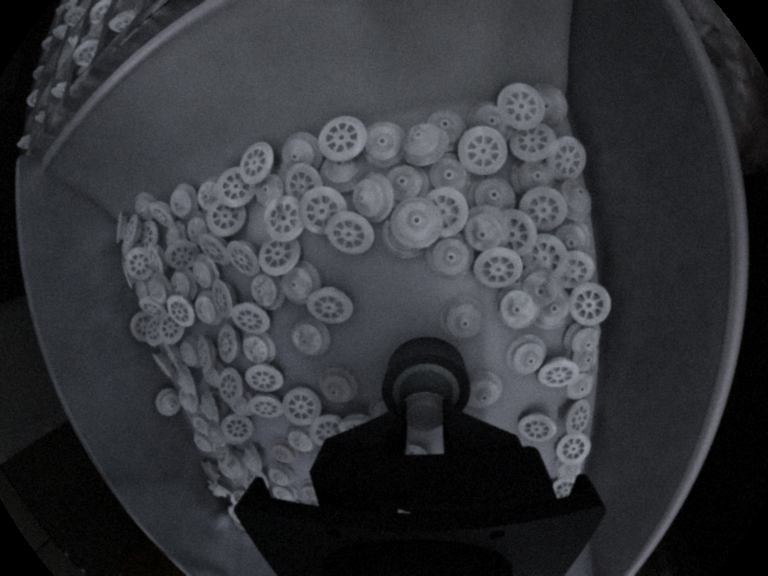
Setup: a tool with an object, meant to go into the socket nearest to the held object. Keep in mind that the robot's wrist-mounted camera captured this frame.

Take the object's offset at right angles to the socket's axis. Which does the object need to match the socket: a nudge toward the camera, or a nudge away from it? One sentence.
It needs a nudge toward the camera.

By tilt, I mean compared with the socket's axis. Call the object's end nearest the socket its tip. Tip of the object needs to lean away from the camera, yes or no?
Yes
